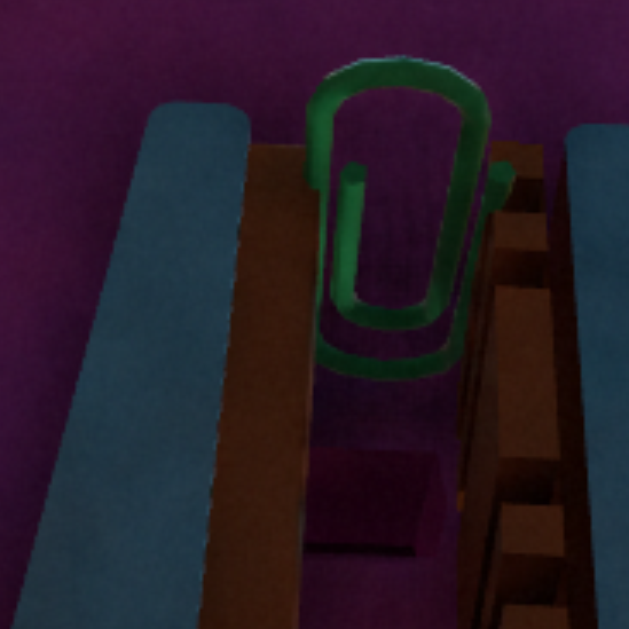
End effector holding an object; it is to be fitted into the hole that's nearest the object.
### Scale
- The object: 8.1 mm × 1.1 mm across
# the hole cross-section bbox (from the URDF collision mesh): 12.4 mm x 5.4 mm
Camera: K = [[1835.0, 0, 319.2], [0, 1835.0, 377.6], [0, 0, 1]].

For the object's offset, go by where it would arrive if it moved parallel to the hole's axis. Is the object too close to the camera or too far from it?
Too far
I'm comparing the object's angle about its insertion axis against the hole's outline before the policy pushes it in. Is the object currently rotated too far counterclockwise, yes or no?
No.
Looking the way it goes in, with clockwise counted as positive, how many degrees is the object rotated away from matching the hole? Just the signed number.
+2
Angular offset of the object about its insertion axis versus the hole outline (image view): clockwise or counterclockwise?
clockwise
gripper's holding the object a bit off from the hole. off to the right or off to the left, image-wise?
to the right
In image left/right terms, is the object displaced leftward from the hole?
No
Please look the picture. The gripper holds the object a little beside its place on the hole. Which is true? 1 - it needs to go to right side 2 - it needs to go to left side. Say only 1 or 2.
2
